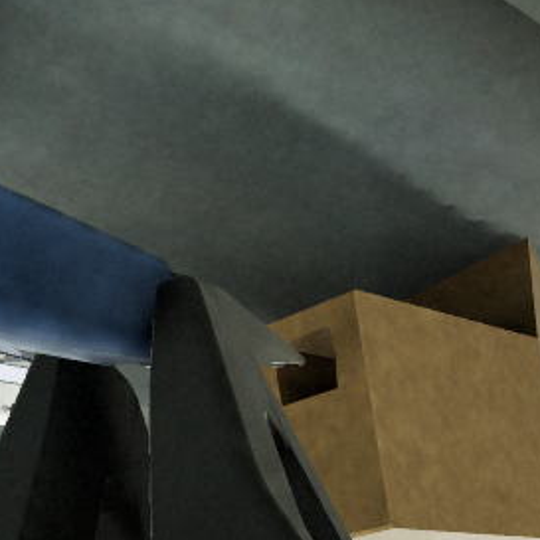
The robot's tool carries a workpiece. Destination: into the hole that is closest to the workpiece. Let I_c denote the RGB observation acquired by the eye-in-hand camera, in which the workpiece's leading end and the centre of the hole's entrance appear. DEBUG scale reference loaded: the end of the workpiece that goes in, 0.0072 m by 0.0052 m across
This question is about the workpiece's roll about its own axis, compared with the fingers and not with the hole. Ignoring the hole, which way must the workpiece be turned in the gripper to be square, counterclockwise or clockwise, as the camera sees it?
It must be turned counterclockwise in the gripper.

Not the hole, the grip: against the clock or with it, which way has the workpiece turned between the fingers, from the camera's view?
with

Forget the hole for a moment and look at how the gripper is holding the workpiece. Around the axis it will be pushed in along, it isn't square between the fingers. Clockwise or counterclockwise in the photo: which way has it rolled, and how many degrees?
clockwise, 16 degrees

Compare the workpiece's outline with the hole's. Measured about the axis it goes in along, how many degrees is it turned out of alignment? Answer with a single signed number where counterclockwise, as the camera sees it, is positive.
-8 degrees

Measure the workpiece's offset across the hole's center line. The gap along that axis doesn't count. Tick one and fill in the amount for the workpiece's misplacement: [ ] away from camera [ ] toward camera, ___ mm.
Toward camera, 3.8 mm

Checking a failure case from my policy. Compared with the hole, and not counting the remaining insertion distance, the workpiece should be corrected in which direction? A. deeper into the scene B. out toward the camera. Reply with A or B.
A

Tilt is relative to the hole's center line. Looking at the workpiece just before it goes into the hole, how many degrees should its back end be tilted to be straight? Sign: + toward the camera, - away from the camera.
-28°

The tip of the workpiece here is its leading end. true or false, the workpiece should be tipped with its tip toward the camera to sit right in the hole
true
